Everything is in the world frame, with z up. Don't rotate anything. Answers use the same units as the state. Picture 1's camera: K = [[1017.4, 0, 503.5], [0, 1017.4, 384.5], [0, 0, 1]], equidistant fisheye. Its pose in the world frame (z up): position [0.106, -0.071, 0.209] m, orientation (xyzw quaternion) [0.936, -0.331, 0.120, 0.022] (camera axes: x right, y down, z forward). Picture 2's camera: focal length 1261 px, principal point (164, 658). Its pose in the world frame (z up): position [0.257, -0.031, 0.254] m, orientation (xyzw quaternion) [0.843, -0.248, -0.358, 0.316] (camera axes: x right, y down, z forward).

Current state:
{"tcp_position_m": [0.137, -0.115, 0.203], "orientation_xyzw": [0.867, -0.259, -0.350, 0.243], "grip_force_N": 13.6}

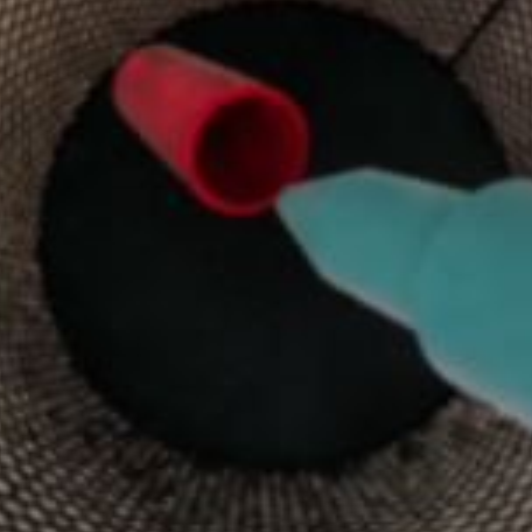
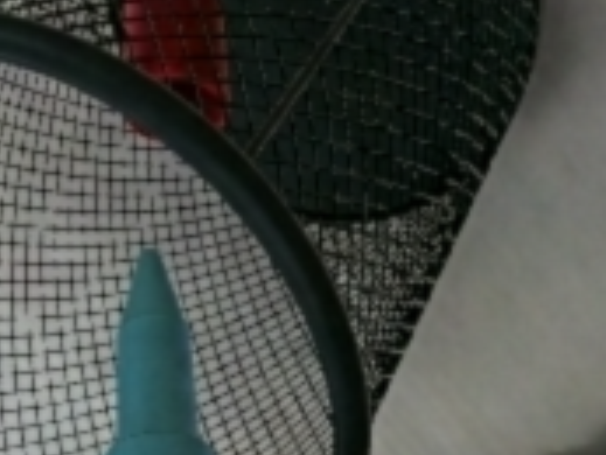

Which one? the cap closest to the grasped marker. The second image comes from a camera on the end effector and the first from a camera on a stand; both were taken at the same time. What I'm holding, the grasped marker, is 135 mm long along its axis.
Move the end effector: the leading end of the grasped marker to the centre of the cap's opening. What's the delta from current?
[0.003, 0.011, -0.021]
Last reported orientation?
[0.867, -0.259, -0.350, 0.243]
